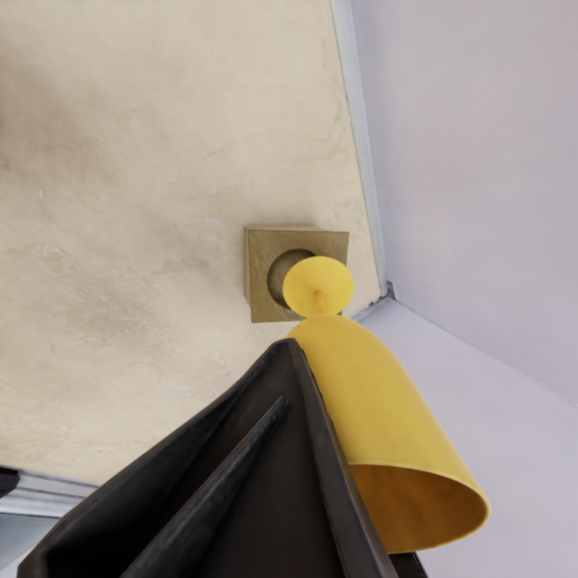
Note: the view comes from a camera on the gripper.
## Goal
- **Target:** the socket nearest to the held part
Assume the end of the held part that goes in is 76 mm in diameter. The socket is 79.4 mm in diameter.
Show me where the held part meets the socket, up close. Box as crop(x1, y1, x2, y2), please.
crop(210, 180, 550, 520)
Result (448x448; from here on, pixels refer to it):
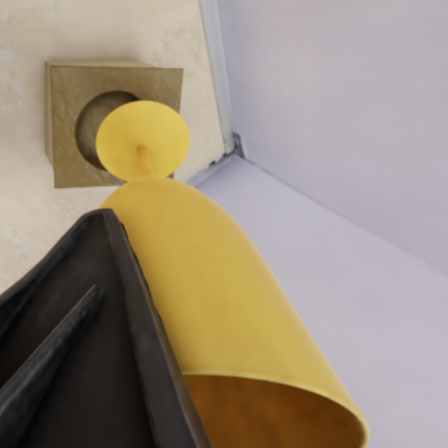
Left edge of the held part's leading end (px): (95, 141)
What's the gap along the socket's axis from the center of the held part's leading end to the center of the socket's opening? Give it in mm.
Hard to tell at this size: about 35 to 61 mm. A closer look would help.
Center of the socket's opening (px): (116, 132)
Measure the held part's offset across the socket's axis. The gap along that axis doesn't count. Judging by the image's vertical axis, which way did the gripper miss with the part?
Down
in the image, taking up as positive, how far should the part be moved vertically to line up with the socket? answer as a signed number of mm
+2 mm
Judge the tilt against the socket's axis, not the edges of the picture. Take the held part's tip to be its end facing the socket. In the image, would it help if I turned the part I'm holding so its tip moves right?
No
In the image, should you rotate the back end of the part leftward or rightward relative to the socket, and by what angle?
Rightward, 12°
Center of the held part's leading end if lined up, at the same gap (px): (125, 142)
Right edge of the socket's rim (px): (156, 131)
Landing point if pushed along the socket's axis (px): (130, 134)
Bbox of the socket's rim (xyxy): [74, 90, 156, 171]
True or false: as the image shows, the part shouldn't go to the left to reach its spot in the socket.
False
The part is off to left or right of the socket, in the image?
Right
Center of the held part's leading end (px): (141, 144)
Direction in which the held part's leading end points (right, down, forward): [0.06, -0.48, 0.88]
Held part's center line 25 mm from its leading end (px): (144, 160)
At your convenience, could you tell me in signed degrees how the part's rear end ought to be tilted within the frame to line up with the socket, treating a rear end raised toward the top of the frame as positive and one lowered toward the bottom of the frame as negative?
+14°
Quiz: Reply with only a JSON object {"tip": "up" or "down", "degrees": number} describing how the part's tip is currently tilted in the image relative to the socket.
{"tip": "up", "degrees": 14}
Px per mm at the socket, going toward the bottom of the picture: 1.0
